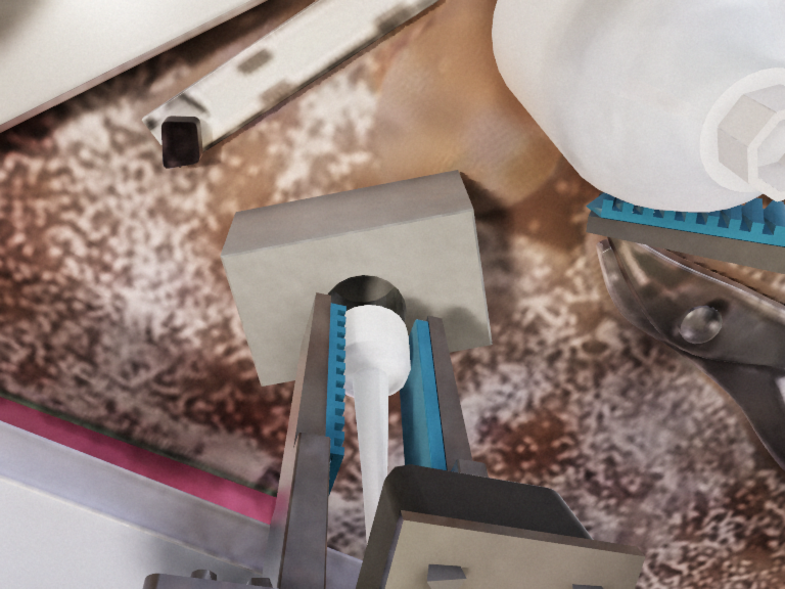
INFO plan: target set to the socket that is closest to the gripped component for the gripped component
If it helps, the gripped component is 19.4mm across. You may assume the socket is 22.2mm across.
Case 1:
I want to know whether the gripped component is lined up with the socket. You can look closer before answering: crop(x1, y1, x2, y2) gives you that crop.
crop(200, 209, 580, 589)
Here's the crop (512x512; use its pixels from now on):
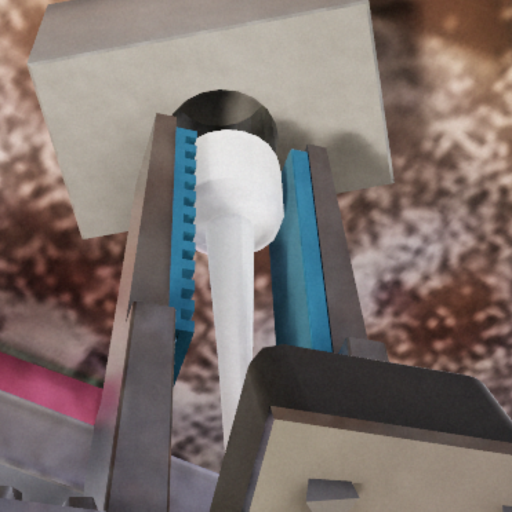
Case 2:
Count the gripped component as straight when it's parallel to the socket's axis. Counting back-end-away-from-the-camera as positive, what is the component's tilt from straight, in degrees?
10 degrees
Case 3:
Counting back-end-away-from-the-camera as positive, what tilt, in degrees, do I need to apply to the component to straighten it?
-10 degrees
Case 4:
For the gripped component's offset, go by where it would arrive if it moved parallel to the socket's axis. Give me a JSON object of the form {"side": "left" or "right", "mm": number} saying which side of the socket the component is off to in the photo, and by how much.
{"side": "right", "mm": 0.8}
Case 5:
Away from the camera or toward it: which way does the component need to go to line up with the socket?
away
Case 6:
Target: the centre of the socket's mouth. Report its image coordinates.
[221, 140]
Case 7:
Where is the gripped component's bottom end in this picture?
[227, 170]
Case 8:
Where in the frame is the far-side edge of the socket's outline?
[223, 188]
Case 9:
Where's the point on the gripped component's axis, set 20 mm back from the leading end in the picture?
[230, 247]
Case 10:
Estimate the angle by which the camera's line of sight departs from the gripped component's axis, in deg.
41
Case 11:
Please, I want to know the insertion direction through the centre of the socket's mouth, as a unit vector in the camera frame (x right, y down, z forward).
[-0.05, -0.46, 0.88]
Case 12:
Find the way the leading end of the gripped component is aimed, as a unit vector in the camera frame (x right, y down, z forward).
[-0.05, -0.61, 0.79]
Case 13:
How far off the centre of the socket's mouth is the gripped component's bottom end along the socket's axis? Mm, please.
14.9 mm
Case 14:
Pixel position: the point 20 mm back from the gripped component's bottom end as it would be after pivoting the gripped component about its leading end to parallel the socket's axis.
[230, 231]
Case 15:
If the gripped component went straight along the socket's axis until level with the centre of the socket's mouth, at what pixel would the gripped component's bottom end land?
[225, 131]
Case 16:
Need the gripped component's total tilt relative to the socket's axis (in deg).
10
